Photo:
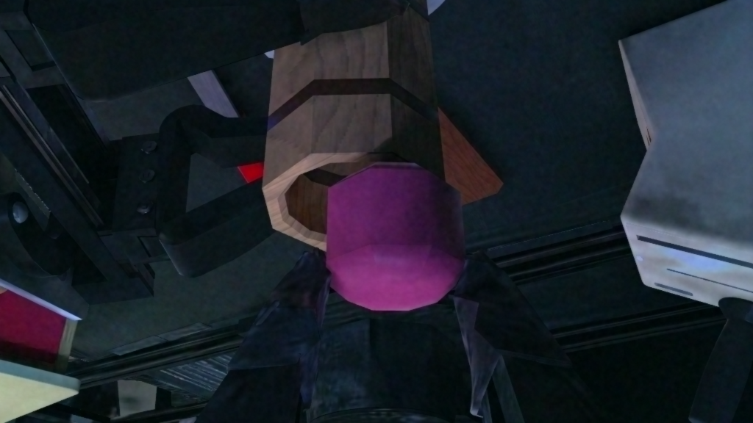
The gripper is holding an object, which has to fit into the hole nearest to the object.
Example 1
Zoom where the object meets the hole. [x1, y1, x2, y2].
[230, 43, 610, 423]
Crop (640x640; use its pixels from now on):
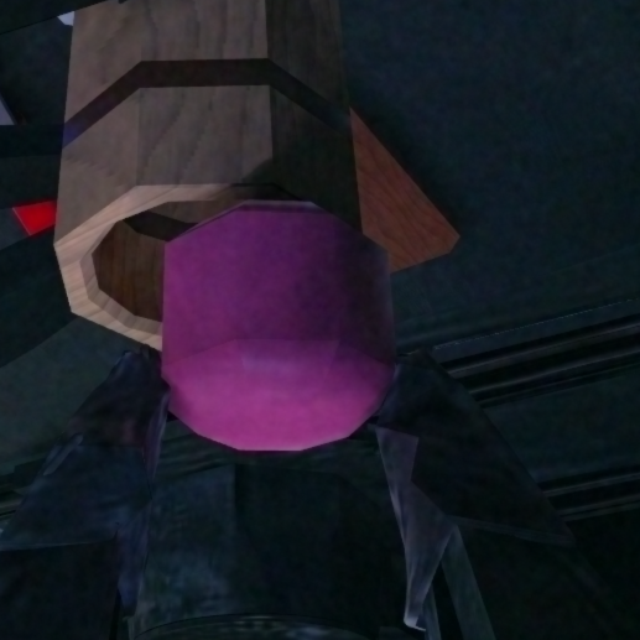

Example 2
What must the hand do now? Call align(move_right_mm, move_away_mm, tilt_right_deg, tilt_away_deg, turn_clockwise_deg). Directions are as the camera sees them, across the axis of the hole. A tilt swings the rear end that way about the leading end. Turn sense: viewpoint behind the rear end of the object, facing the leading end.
align(-8.2, 16.3, 1, -5, 0)

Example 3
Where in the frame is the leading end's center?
(271,238)

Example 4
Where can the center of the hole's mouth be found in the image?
(211,275)

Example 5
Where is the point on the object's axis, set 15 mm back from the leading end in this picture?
(274,346)

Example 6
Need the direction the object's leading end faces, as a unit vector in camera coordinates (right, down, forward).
[-0.01, -0.88, 0.47]

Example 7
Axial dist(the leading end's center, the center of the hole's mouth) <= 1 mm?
No

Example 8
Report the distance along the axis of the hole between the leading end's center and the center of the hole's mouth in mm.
5 mm

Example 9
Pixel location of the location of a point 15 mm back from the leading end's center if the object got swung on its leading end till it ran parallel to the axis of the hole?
(276,341)

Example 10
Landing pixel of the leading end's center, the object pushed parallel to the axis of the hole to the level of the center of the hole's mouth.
(270,206)

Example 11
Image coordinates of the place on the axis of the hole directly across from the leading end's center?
(211,306)

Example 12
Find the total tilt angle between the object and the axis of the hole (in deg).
5
